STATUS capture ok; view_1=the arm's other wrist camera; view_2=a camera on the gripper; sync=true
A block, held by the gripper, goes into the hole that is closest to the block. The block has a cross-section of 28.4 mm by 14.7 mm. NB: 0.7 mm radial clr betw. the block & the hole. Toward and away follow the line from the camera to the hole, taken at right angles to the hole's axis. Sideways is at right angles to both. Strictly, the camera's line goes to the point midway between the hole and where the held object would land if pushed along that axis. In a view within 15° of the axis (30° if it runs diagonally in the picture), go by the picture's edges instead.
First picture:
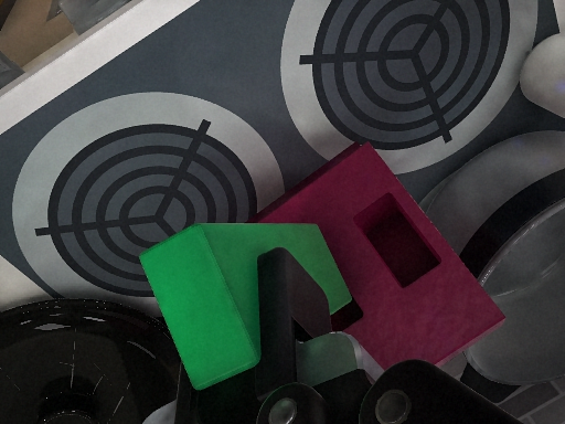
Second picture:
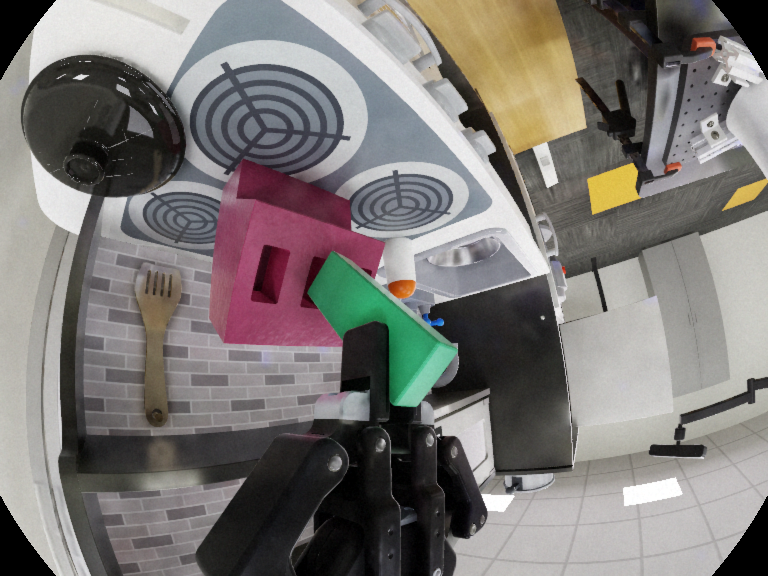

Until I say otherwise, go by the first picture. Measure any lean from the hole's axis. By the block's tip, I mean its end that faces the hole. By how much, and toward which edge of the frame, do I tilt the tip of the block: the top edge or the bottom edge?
12° toward the bottom edge

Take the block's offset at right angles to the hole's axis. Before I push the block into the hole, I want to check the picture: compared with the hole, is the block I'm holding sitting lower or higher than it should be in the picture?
higher

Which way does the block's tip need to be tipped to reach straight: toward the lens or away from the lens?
Toward the lens, by 7°.

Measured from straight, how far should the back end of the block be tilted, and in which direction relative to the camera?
7°, away from the camera

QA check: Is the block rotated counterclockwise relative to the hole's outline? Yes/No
No

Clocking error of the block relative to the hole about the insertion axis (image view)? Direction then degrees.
CW 11 deg

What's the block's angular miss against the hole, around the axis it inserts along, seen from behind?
11 degrees clockwise

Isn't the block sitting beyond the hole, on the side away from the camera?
Yes

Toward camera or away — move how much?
3.9 mm toward the camera.
